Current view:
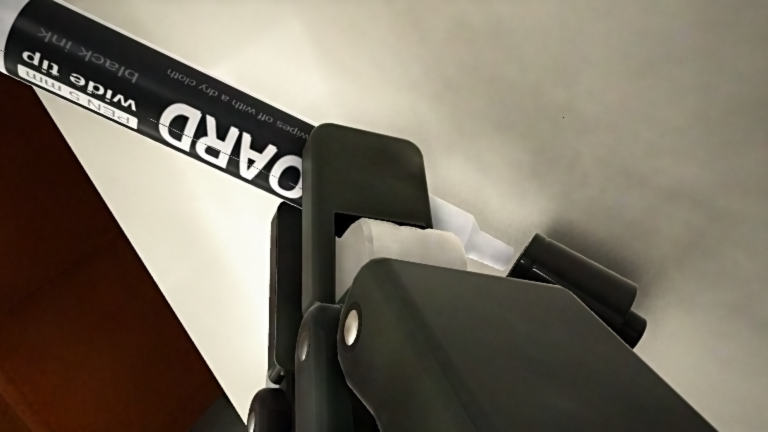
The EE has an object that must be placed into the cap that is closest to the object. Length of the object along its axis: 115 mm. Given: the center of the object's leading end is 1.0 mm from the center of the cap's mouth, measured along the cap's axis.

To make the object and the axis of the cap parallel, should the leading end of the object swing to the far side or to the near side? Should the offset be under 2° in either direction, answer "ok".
near side
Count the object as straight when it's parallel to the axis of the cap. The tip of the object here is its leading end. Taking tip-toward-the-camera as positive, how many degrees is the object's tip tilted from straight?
-19.6 degrees
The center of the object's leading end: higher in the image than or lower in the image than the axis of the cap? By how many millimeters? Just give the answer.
0.3 mm lower
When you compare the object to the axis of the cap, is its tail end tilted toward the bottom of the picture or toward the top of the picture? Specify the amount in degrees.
7.0° down
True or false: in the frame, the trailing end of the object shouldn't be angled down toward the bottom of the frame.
True
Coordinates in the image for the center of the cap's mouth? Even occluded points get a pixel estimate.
[516, 262]
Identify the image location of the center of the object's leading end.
[511, 260]
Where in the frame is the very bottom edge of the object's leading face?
[505, 272]
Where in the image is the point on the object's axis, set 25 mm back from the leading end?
[405, 211]
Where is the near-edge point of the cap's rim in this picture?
[516, 262]
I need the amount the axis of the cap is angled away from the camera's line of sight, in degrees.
88.8
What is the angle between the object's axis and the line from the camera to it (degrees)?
69.7
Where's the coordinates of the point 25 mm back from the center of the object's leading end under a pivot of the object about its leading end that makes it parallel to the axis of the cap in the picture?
[412, 198]
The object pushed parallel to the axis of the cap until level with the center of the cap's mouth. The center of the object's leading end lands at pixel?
[515, 263]
